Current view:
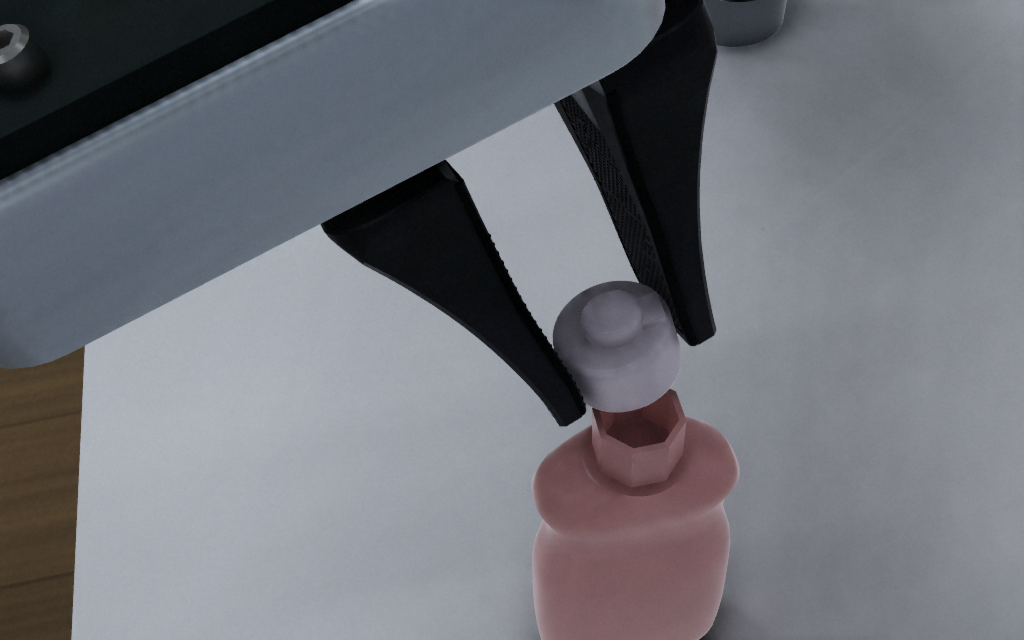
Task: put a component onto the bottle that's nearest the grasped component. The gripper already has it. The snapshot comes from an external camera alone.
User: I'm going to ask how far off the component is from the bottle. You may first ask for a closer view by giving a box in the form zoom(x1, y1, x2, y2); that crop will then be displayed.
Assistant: zoom(500, 270, 730, 500)
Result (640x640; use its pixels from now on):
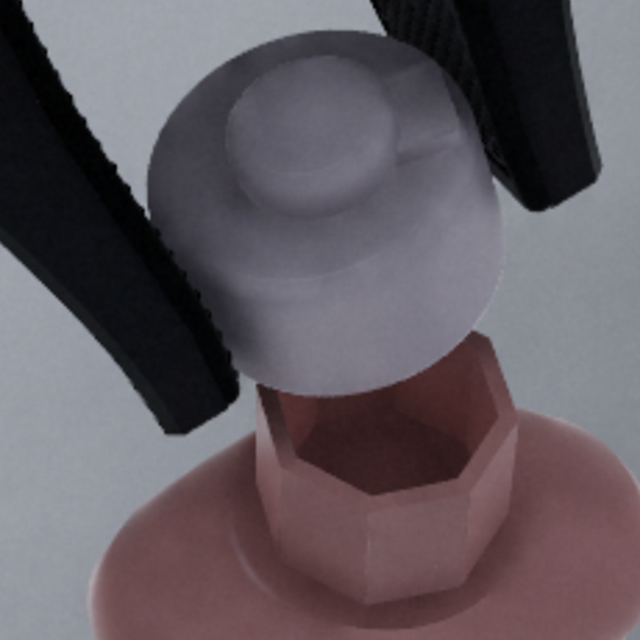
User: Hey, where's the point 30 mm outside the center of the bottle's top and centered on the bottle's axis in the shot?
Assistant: [400, 159]
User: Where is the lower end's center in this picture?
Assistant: [347, 265]
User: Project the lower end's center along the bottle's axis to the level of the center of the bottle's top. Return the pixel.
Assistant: [346, 302]
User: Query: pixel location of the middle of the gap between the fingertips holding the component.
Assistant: [348, 256]
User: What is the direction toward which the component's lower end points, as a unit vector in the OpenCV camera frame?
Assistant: [0.29, 0.60, 0.75]
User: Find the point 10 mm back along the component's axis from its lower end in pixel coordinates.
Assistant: [319, 190]
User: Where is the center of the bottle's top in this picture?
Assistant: [386, 403]
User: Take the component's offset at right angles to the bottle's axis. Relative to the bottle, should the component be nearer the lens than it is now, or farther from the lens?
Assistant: Nearer
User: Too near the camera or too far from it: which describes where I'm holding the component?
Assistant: Too far from it.
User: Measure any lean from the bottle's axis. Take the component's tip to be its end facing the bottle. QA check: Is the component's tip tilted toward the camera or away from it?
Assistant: The tip is tilted 2° away from the camera.
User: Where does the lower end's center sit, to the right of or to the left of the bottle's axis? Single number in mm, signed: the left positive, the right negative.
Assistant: +3.5
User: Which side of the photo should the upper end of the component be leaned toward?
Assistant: The right.
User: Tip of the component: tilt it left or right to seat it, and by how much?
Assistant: Left by 13°
